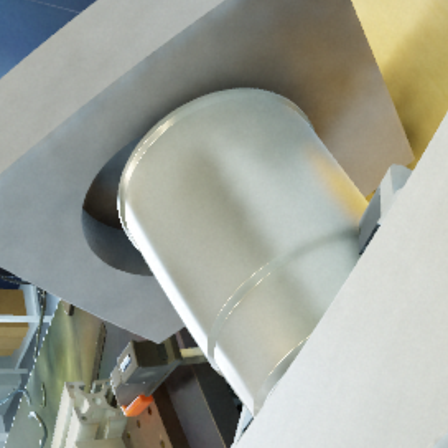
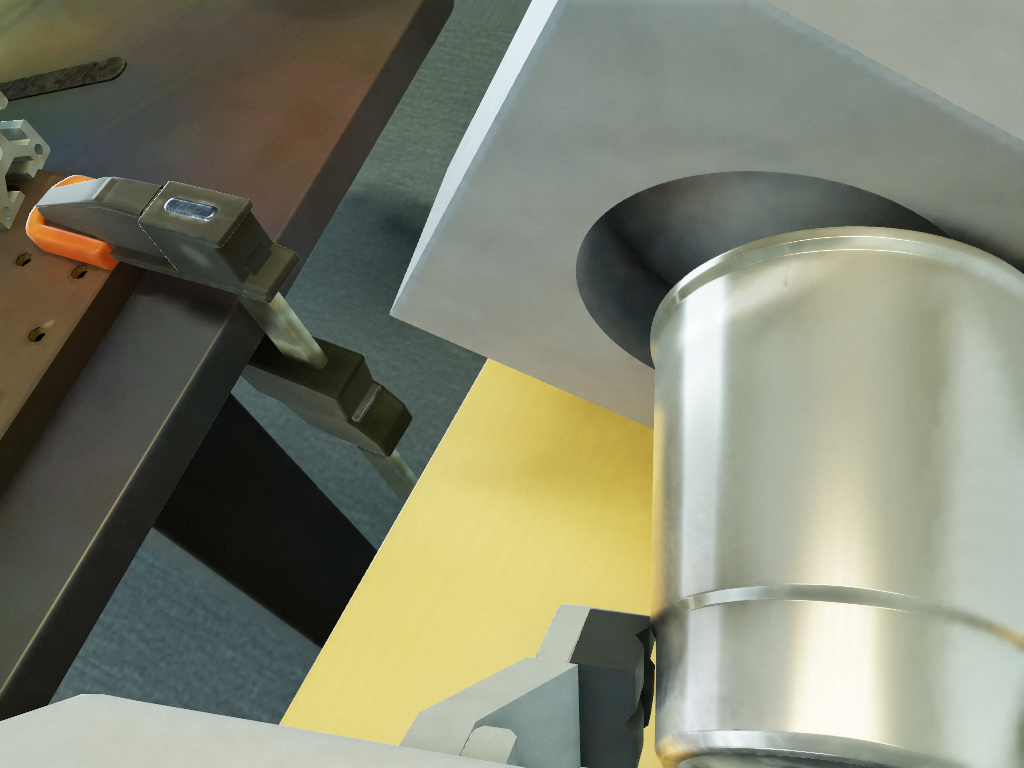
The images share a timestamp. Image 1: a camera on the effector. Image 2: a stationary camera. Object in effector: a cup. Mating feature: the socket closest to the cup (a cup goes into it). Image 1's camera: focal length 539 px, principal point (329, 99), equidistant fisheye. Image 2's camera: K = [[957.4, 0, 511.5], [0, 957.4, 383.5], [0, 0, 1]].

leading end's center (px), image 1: (222, 184)
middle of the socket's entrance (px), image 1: (189, 205)
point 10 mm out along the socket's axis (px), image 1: (200, 228)
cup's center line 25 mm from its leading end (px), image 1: (259, 239)
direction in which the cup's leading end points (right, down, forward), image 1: [-0.53, -0.47, 0.71]
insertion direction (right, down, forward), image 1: [-0.50, -0.56, 0.66]
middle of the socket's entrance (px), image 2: (768, 308)
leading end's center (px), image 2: (840, 349)
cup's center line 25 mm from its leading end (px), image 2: (838, 481)
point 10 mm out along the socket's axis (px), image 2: (758, 357)
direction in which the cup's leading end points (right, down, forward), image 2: [0.18, -0.85, 0.50]
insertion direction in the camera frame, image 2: [0.27, -0.85, 0.45]
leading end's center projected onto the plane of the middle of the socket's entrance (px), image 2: (843, 330)
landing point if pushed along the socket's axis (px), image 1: (217, 175)
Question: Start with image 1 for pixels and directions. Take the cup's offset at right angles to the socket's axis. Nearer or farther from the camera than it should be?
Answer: nearer
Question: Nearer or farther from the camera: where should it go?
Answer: farther
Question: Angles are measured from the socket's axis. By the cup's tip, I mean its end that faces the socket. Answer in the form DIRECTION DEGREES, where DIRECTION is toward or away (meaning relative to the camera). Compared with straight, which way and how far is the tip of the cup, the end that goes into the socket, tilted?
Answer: away 5
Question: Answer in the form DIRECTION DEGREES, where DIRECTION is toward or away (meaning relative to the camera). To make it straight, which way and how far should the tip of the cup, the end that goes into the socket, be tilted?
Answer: toward 5
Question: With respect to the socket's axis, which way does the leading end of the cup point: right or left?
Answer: left
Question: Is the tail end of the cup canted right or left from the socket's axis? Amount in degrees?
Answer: 3° right
